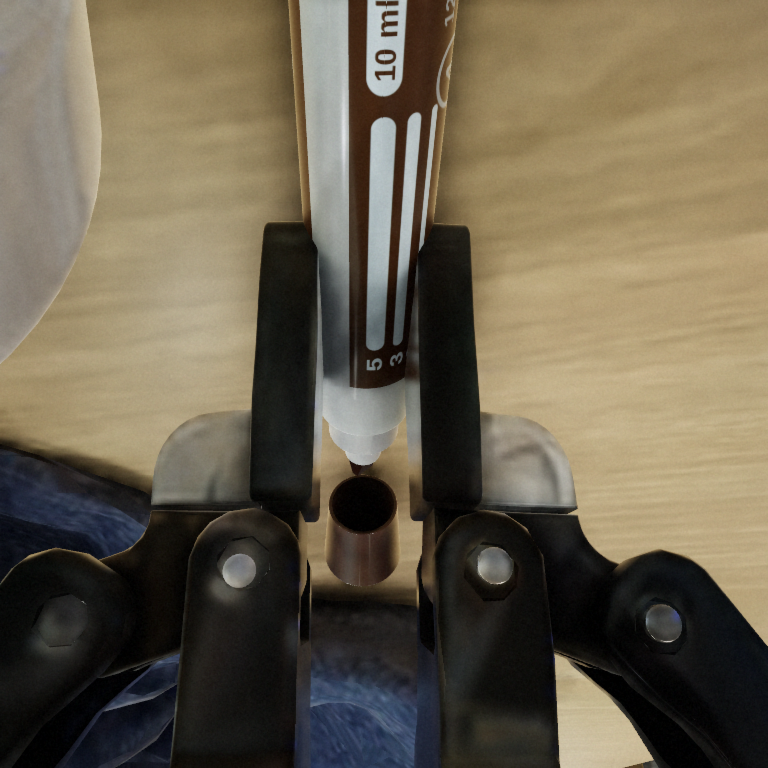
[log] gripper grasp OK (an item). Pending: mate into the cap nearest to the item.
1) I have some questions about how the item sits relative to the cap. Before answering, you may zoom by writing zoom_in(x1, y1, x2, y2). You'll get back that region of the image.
zoom_in(210, 290, 540, 620)
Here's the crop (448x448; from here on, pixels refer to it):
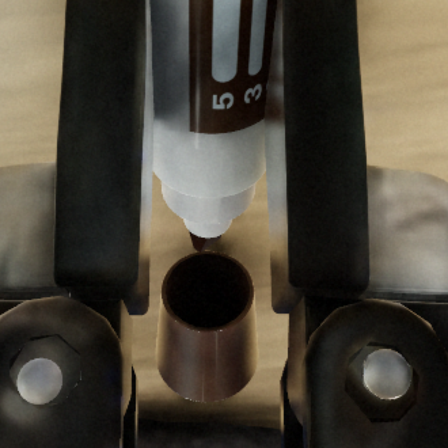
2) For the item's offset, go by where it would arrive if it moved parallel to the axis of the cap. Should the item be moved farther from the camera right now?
Yes
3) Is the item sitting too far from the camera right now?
No
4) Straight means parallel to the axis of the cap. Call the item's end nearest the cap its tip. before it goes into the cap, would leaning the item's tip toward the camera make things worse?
yes
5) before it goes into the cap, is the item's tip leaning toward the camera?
yes
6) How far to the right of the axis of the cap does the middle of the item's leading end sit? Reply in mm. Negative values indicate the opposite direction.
0.2
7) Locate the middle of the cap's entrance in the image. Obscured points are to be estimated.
(207, 289)
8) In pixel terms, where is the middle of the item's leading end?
(209, 244)
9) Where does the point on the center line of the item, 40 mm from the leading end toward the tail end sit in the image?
(214, 33)
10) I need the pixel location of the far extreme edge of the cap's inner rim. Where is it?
(208, 253)
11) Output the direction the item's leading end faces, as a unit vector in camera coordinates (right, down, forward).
[-0.04, 0.68, 0.73]
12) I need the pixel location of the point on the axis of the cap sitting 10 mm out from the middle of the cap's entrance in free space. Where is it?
(208, 257)
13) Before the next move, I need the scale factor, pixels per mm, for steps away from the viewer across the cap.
5.3
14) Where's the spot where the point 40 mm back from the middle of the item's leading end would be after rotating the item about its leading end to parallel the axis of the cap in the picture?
(211, 47)
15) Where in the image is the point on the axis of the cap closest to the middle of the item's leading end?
(208, 211)
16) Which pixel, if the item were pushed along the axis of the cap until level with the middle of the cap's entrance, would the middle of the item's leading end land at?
(208, 320)
